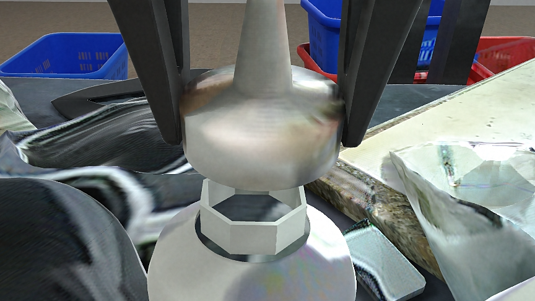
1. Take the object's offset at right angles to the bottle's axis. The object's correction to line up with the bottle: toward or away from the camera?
Away

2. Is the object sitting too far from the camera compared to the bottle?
No

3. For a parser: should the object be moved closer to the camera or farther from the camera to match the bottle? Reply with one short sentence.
It should be moved farther from the camera.

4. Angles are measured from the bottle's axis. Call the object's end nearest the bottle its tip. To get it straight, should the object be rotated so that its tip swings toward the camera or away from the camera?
Toward the camera

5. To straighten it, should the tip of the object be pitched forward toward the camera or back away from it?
The tip should be pitched forward toward the camera.

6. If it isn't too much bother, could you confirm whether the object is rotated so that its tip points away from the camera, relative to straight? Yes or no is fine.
Yes

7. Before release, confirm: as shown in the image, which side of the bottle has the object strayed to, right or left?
Right
